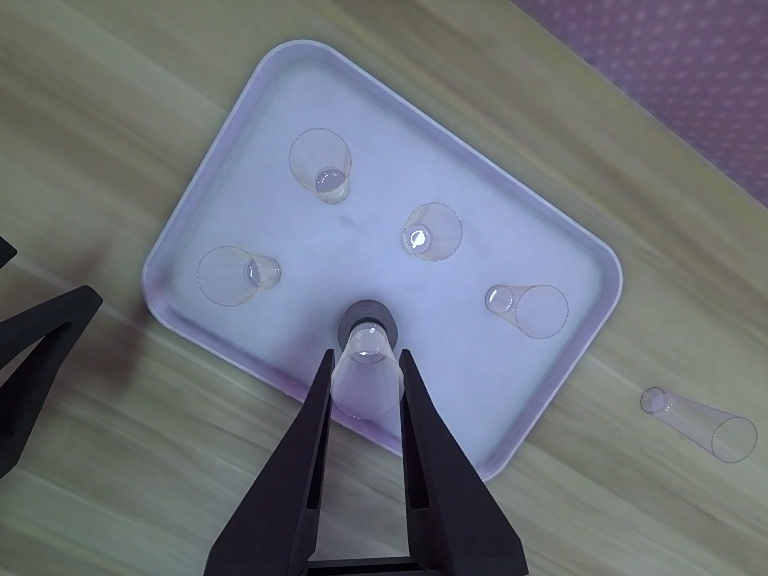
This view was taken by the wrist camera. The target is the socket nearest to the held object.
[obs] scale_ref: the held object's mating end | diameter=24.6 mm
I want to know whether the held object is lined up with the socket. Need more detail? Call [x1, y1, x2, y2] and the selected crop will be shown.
[310, 290, 420, 400]
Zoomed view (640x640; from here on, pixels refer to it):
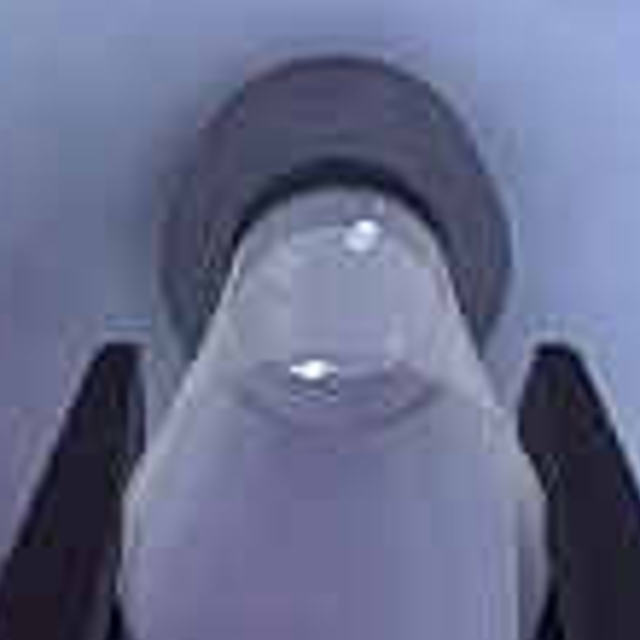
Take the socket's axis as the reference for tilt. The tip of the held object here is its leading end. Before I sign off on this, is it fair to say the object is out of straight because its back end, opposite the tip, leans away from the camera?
Yes
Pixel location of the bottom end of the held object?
[339, 287]
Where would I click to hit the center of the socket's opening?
[337, 264]
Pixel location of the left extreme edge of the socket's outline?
[227, 267]
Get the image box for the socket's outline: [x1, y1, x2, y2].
[227, 156, 446, 370]
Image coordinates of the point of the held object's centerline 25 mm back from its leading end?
[336, 388]
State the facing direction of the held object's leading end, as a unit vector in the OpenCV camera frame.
[-0.04, -0.19, 0.98]
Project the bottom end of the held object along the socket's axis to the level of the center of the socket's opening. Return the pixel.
[339, 260]
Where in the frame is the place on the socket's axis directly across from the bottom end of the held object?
[338, 291]
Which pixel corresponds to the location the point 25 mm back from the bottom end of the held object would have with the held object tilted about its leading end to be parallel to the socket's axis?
[341, 364]
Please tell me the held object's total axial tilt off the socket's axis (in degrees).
6
